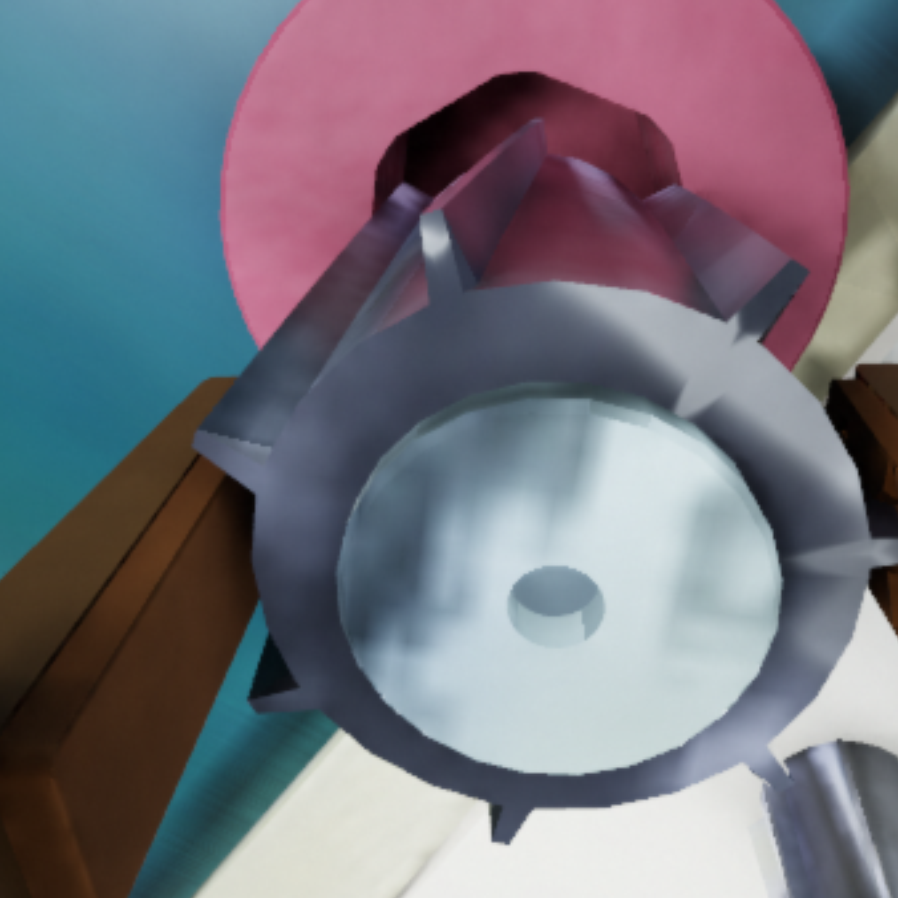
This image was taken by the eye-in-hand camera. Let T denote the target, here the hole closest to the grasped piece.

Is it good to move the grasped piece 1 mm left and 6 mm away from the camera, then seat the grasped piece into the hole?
Not yet. That move goes the wrong way. Swing the grasped piece's tail end 5 degrees away from the camera, pivoting on its leading end. Move the grasped piece 1 mm left and 6 mm toward the camera. Then push it straight in.
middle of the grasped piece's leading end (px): (535, 286)
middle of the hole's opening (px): (528, 245)
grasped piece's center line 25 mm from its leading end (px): (538, 345)
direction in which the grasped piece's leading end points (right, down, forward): [0.05, -0.28, 0.96]
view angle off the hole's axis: 18 degrees
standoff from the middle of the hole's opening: 3 mm
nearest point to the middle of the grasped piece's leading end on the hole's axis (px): (528, 250)
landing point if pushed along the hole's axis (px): (534, 280)
